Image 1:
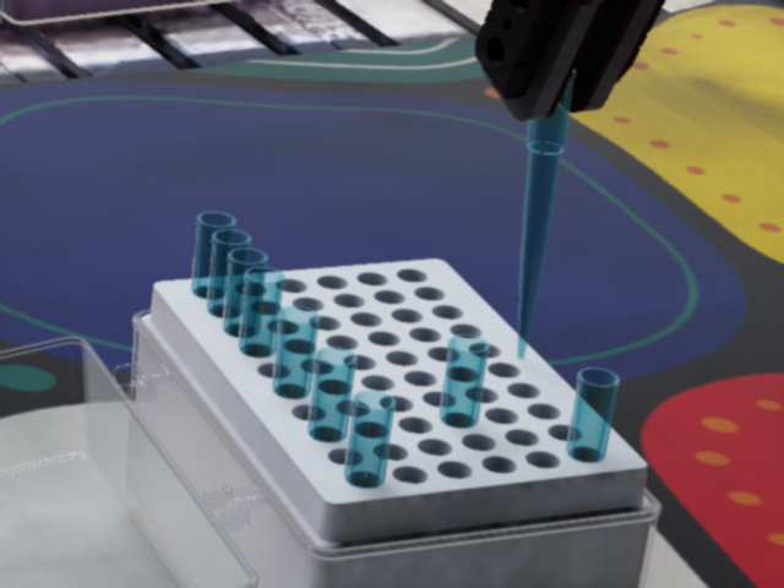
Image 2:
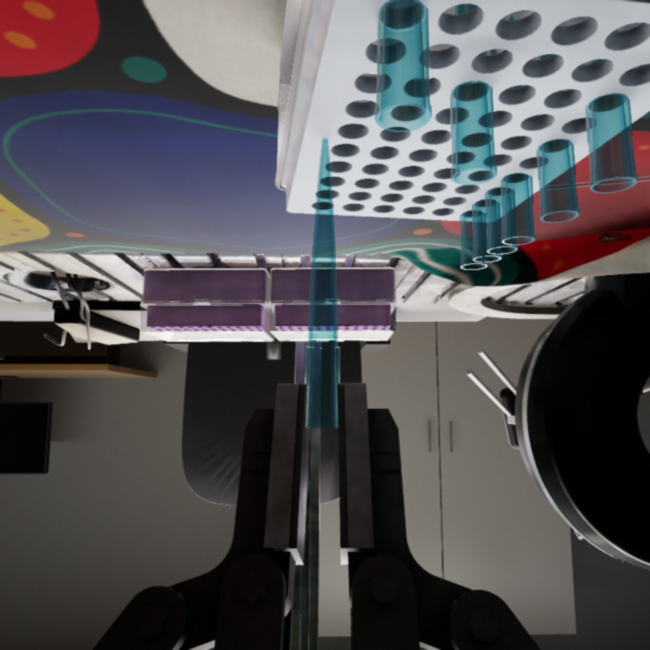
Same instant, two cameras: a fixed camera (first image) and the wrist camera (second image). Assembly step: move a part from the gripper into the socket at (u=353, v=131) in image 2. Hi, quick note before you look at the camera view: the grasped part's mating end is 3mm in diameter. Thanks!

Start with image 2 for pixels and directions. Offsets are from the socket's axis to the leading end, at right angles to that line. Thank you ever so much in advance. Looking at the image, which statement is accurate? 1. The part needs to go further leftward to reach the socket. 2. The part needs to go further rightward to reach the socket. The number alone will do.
2
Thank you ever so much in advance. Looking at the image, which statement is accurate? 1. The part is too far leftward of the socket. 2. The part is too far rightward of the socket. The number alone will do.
1
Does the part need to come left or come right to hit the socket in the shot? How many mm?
Right, 6.9 mm
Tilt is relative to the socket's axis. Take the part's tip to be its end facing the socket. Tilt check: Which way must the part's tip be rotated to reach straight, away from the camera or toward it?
The tip must be rotated 2° away from the camera.
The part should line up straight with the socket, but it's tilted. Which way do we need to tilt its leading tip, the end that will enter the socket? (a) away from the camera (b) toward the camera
a
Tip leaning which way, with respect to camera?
Toward the camera.
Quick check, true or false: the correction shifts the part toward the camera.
True
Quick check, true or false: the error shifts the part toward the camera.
False
